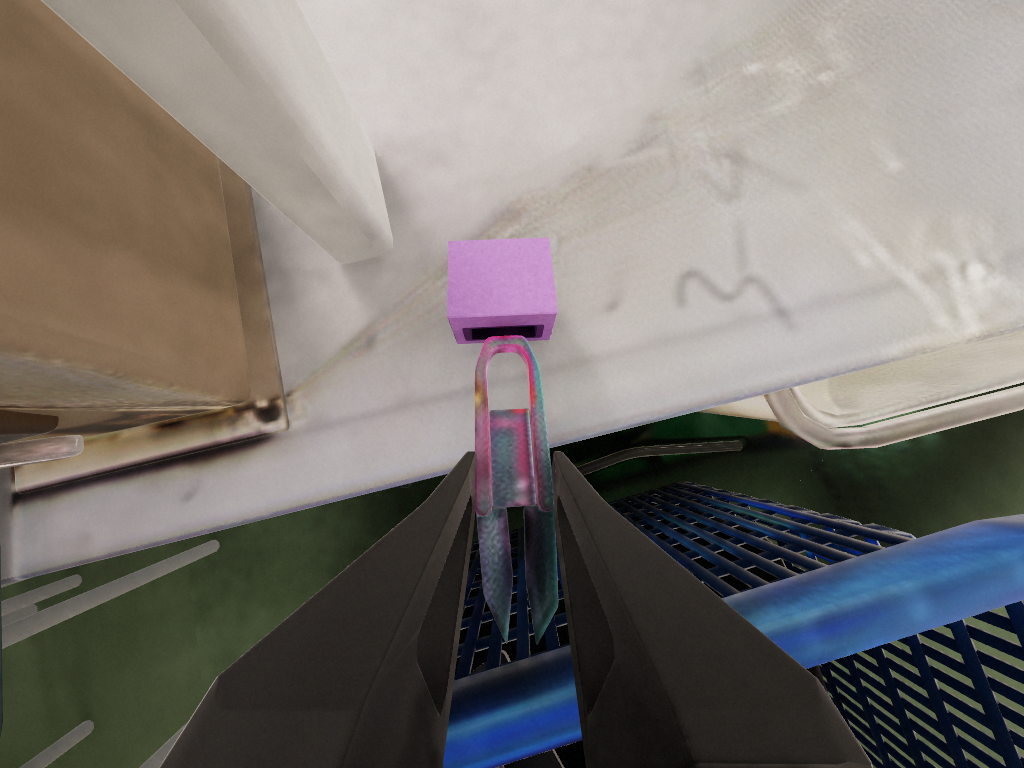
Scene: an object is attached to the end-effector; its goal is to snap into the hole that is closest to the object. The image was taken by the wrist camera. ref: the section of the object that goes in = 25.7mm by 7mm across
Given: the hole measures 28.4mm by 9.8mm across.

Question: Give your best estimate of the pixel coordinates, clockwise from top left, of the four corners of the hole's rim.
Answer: (469, 328), (537, 325), (535, 336), (472, 339)

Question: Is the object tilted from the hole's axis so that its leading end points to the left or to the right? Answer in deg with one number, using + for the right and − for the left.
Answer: -0.3

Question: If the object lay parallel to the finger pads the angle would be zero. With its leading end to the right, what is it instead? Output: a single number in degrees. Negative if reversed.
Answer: -3.7

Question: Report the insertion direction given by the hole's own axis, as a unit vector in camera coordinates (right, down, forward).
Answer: [-0.05, -0.95, 0.32]

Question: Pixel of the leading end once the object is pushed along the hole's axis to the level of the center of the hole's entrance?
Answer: (505, 331)

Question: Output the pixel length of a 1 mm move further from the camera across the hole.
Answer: 1.1

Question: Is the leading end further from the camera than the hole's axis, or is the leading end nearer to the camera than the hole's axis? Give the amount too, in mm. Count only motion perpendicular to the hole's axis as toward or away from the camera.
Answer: Nearer, 1.7 mm

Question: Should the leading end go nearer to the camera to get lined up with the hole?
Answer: No

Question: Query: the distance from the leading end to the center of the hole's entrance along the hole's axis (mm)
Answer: 3.8 mm

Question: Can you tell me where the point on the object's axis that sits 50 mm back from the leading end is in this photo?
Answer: (512, 460)

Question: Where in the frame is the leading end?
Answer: (505, 339)

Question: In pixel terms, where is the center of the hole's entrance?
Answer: (503, 333)
